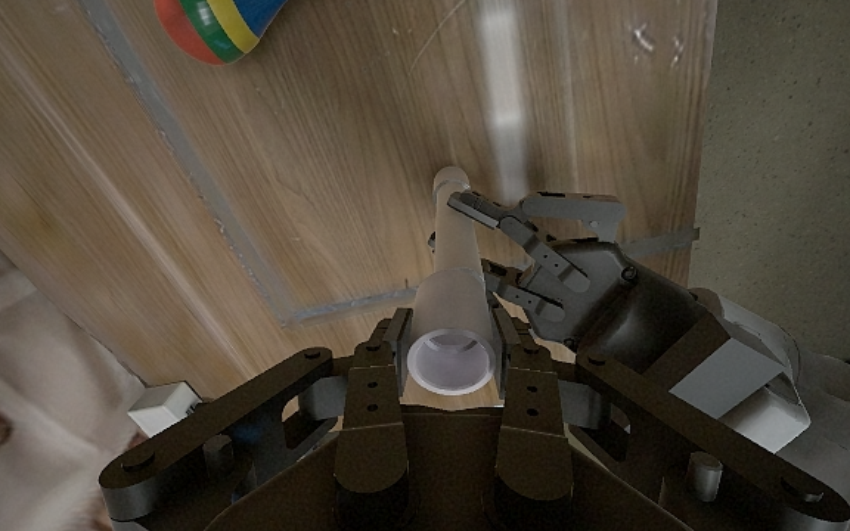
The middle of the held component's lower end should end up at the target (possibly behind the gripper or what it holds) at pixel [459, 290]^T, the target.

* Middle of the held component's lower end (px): (450, 299)
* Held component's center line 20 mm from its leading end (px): (450, 325)
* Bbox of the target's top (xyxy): [433, 268, 485, 311]
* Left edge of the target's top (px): (432, 291)
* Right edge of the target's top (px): (485, 289)
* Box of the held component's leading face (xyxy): [415, 269, 485, 327]
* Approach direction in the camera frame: [0.03, -0.51, 0.86]
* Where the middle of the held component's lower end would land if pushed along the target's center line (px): (450, 288)

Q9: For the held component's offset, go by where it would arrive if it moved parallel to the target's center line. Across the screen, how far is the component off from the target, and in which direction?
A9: 4.4 mm to the left

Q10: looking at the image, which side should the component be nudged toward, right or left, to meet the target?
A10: right

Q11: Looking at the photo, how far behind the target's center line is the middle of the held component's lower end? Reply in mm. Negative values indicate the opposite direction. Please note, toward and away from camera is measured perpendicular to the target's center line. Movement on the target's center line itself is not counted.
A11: -1.8

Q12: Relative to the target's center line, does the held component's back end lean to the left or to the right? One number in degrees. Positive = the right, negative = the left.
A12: -0.6
